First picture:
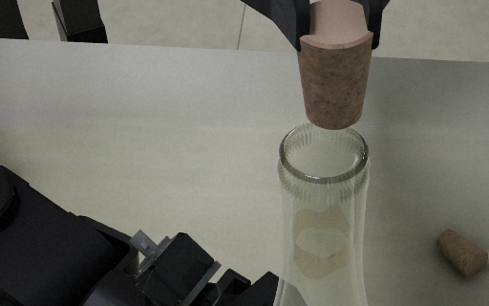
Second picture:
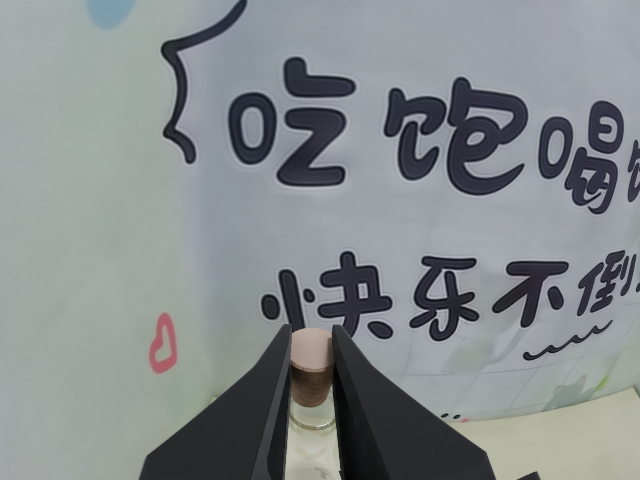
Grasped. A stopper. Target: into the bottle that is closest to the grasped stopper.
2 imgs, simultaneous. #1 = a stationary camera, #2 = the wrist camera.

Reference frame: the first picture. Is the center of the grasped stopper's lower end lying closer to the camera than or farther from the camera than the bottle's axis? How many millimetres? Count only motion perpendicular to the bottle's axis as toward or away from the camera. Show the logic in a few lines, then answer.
The first picture: leading end at [333, 112], bottle at [323, 148]
The second picture: leading end at [309, 393], bottle at [314, 405]
Let g be the gap along the axis, d the offset away from the first picture's camera, and s the offset to the right in the first picture
s ≈ 2.7 mm
In the first picture it looks 10.7 mm out along the axis: 0.71 g + 0.71 d - 0.01 s = 10.7
In the second picture it looks 5.7 mm out along the axis: 0.52 g - 0.86 d + 0.03 s = 5.7
Solving: g = 13.5 mm, d = 1.6 mm
So: 1.6 mm farther

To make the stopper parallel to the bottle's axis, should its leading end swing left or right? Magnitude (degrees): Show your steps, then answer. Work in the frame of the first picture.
Leading end at [333, 112]
30 mm back along its center line: [334, 31]
If it were straight, that would be at [336, 32]
The difference has a component of 2.4 px left
At about 3.66 px/mm, that's 2.4 / 3.66 = 0.7 mm
Its back end leans asin(0.7 / 30) = 1° that way, so its leading end points right
So: 1° left

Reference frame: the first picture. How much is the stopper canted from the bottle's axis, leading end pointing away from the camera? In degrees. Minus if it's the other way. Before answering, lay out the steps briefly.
If it were straight, the stopper would be seen about 47° from end-on
It's seen about 48° from end-on
Its back end leans 48 - 47 = 1° farther from the camera, so its leading end points closer to the camera
So: -1

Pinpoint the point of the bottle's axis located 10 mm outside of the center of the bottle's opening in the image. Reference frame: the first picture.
[324, 124]

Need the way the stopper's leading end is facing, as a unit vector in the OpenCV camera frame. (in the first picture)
[0.07, 0.72, 0.69]

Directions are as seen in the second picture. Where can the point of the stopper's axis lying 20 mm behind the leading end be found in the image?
[311, 368]

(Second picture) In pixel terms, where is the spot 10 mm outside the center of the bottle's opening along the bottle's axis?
[315, 395]

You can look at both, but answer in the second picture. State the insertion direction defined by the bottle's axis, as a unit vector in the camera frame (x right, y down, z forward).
[-0.05, 0.90, 0.43]

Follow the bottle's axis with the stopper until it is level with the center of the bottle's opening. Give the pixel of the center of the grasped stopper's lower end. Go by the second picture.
[308, 407]

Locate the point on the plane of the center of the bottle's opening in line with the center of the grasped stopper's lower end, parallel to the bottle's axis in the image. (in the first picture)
[332, 144]
